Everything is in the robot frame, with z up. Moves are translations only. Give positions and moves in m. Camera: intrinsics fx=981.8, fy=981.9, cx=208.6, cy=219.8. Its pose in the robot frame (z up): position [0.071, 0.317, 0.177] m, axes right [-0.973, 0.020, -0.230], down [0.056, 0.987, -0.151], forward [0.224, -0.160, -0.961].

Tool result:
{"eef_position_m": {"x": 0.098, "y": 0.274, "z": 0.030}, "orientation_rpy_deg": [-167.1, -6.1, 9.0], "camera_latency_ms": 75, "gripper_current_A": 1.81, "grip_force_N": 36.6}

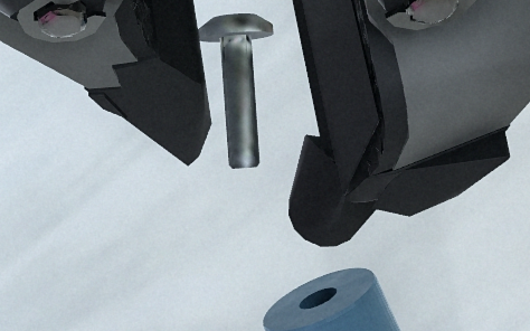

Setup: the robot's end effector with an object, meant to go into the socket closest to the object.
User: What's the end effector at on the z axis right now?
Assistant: 0.030 m
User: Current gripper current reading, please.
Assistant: 1.81 A
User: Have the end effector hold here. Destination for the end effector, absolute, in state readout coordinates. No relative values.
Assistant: {"x": 0.098, "y": 0.274, "z": 0.030}
